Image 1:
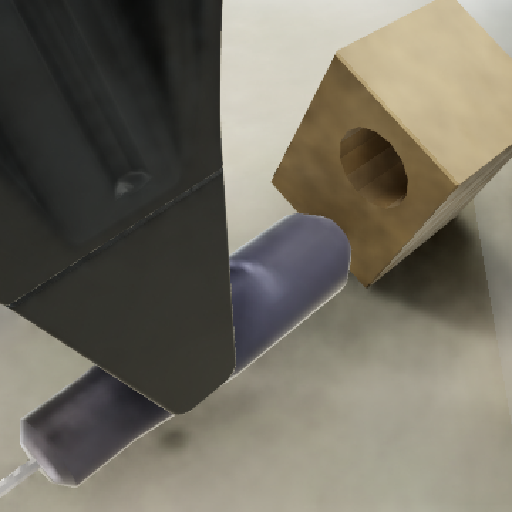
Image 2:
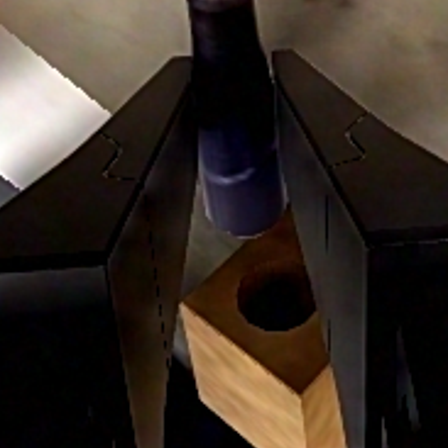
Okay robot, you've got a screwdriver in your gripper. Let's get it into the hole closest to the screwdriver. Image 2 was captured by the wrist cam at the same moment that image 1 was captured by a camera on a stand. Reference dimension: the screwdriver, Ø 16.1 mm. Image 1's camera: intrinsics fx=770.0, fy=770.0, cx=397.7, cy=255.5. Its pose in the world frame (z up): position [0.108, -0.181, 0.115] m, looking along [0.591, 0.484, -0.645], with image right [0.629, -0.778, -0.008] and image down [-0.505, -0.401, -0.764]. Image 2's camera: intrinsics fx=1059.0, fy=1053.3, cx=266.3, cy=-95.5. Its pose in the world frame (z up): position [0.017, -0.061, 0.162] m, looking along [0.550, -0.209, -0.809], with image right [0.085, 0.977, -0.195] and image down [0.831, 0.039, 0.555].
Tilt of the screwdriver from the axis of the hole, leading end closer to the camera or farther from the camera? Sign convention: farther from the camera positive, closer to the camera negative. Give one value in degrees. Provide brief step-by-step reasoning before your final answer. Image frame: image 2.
If it were straight, the screwdriver would be seen about 40° from end-on
It's seen about 42° from end-on
Its rear end leans 42 - 40 = 2° farther from the camera, so its leading end points closer to the camera
Final answer: -2
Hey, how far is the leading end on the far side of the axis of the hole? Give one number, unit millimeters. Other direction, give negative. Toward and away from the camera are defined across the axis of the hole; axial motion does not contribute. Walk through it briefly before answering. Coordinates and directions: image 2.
Image 2: leading end at (247, 219), hole at (278, 294)
Image 1: leading end at (331, 239), hole at (372, 168)
Let g be the gap along the axis, d the offset away from image 2's camera, and s the offset to the right in image 2
s ≈ -4.0 mm
In image 2 it looks 14.4 mm out along the axis: 0.59 g + 0.8 d + 0.01 s = 14.4
In image 1 it looks 6.2 mm across the axis (down is positive): 0.89 d - 0.46 s = 6.2
Solving: g = 17.8 mm, d = 4.9 mm
Final answer: 4.9
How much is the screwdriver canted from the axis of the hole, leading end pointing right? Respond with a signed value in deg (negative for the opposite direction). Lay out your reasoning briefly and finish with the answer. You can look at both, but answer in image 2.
Leading end at (247, 219)
50 mm back along its center line: (224, 17)
If it were straight, that would be at (220, 23)
The difference has a component of 5.1 px right
At about 5.89 px/mm, that's 5.1 / 5.89 = 0.9 mm
Its rear end leans asin(0.9 / 50) = 1° that way, so its leading end points left
Final answer: -1
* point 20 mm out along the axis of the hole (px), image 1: (298, 218)
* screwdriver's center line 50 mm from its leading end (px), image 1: (86, 425)
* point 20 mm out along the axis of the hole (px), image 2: (270, 228)
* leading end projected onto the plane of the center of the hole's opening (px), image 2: (256, 276)
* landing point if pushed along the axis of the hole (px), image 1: (394, 193)
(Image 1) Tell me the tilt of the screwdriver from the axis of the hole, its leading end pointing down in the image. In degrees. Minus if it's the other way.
-1
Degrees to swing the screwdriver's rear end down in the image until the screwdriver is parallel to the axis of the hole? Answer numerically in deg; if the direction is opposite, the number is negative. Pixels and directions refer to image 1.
-1
